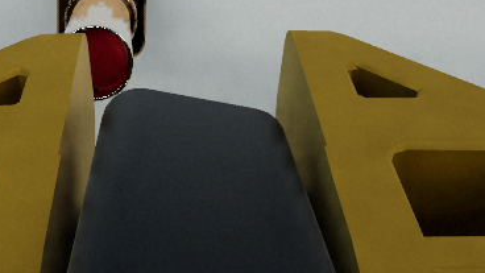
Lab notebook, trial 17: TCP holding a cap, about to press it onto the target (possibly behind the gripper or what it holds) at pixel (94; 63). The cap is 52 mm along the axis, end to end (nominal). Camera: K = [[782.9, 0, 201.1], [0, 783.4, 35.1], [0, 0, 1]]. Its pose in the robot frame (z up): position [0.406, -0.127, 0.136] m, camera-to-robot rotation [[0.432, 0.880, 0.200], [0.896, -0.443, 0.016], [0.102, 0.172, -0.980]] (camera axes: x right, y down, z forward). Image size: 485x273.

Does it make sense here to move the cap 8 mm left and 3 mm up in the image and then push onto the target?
No. Swing the cap's back end 4° right and 6° up in the image, pivoting on its leading end. Then make that move, and guide it straight on.
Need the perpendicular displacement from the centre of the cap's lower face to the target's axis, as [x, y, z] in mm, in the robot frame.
[-6.6, -5.7, 0.0]
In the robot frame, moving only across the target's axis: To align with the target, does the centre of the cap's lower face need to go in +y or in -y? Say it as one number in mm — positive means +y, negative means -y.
-6
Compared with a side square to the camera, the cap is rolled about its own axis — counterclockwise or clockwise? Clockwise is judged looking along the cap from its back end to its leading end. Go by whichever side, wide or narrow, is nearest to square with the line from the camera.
Clockwise
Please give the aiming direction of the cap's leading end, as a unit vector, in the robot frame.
[-0.06, 0.10, -0.99]
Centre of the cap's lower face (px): [183, 183]
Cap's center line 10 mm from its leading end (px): [186, 249]
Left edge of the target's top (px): [54, 64]
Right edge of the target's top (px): [134, 62]
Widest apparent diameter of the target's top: 80 px
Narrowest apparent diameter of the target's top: 76 px
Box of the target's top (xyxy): [54, 24, 134, 102]
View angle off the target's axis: 12°
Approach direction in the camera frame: [-0.10, -0.17, 0.98]
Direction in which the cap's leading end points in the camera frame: [-0.04, -0.27, 0.96]
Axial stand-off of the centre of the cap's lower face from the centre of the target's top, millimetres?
Hard to tell when looking along the axis: roughly 25 to 36 mm. A side view would settle it.
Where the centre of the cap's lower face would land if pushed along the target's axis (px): [162, 90]
